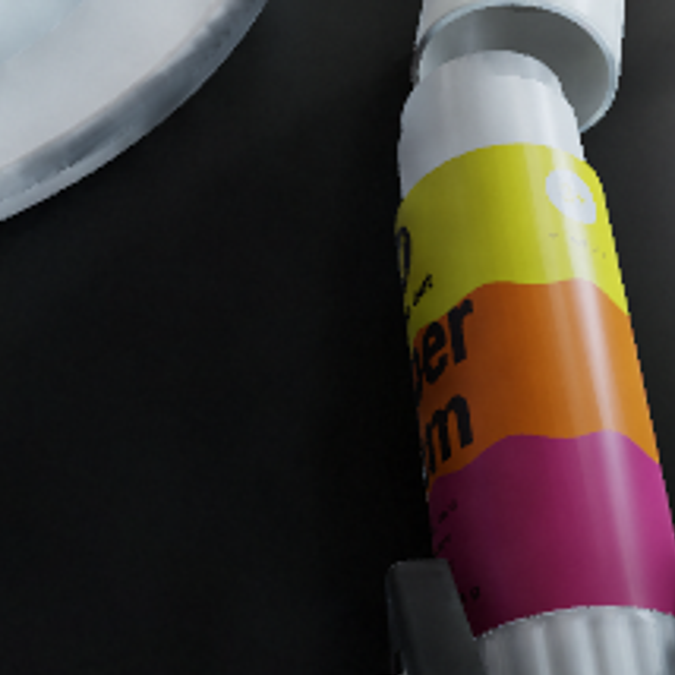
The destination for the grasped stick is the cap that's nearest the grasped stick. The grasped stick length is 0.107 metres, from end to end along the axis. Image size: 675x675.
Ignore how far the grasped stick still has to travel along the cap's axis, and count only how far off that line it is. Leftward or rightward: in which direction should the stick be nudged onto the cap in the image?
Rightward

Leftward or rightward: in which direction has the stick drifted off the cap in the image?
Leftward

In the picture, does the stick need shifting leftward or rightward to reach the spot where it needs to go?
It needs shifting rightward.

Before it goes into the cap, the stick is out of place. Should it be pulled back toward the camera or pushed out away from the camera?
Pulled back

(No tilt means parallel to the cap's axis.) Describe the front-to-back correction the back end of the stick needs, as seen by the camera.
Leaning away from the camera

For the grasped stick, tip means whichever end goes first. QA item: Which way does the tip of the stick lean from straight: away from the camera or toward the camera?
The tip leans 2° away from the camera.

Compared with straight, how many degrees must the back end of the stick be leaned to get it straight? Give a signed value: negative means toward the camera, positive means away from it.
+2°

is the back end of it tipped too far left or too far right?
right

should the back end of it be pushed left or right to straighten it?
left
